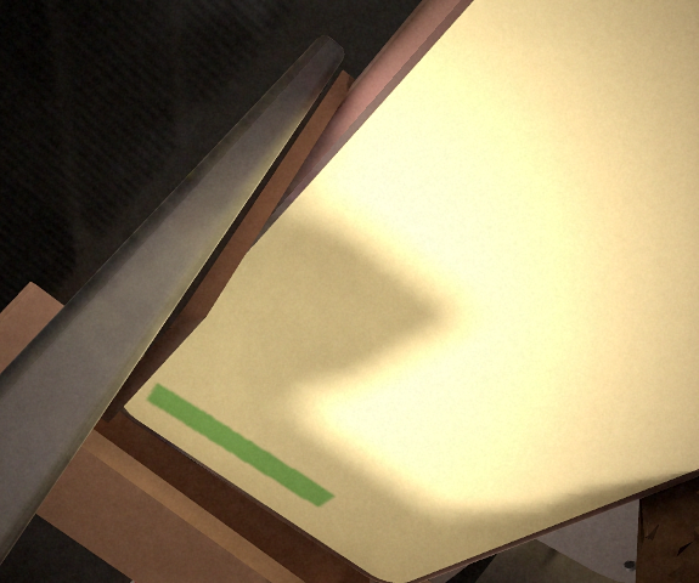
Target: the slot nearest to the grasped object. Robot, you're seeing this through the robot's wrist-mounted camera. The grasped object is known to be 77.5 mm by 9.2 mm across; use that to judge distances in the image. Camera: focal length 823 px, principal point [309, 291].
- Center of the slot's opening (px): [221, 488]
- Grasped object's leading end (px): [254, 485]
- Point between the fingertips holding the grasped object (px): [516, 299]
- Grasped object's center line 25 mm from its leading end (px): [315, 444]
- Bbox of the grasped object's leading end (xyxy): [114, 386, 382, 581]
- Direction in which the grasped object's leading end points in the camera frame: [-0.52, 0.48, 0.71]
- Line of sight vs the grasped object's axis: 34°
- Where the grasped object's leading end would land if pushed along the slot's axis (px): [246, 490]

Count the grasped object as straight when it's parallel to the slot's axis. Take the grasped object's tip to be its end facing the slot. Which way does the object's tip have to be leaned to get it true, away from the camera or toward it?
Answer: Toward

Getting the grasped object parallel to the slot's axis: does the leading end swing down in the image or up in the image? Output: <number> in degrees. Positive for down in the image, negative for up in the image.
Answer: 1

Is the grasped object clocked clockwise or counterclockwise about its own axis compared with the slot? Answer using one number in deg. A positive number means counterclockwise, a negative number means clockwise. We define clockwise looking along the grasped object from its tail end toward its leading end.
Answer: 1

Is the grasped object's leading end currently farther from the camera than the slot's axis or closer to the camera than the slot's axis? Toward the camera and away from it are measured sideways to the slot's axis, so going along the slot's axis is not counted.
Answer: Farther

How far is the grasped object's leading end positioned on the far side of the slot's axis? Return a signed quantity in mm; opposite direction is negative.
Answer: 5
